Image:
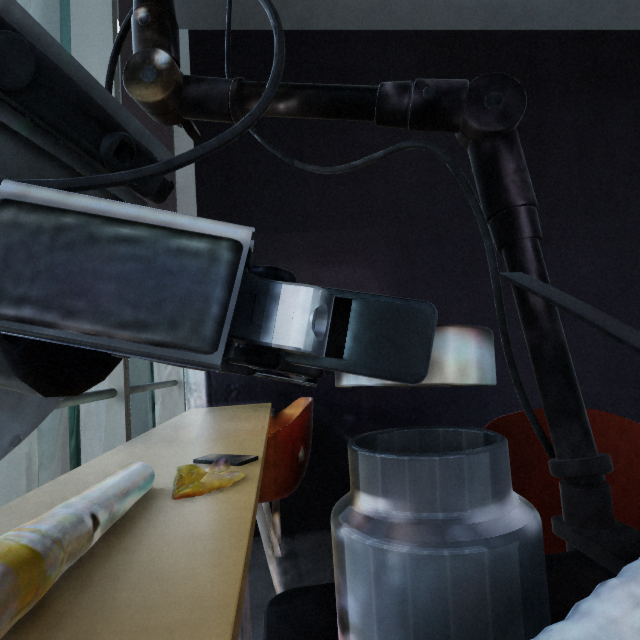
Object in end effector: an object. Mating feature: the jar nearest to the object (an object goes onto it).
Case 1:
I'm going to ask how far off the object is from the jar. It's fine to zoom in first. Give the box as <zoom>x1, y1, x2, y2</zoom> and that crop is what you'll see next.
<zoom>200, 250, 530, 580</zoom>
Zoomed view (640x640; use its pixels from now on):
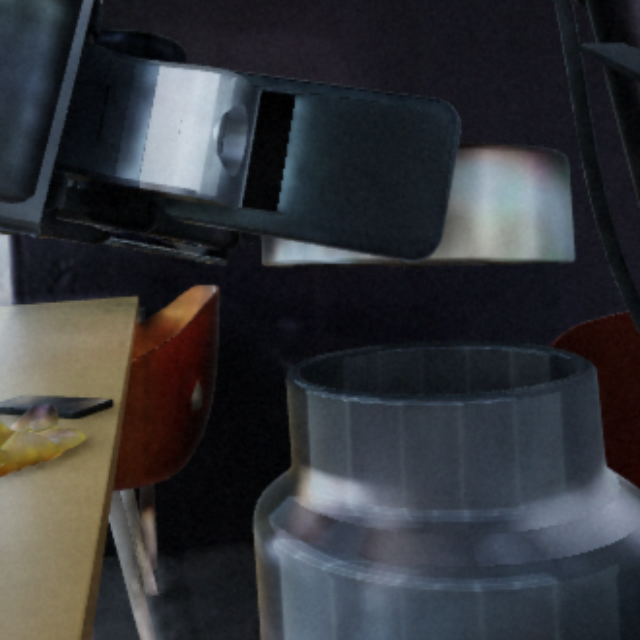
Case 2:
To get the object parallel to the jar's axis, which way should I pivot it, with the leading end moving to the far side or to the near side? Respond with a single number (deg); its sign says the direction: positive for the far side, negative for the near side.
4
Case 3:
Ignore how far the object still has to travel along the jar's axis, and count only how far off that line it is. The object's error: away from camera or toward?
Away from the camera.
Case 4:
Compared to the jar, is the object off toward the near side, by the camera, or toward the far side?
Toward the far side, 4.3 mm.
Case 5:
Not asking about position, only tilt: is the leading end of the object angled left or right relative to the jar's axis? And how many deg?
3° left
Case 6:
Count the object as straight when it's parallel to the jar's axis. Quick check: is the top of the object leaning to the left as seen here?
No.
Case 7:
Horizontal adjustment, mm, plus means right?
2.0 mm
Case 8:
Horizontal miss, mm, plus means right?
-2.0 mm
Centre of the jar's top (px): (433, 362)
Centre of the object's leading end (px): (412, 264)
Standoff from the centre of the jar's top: 15.0 mm
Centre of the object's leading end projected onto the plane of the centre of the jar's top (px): (420, 358)
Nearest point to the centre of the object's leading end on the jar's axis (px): (425, 265)
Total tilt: 5°
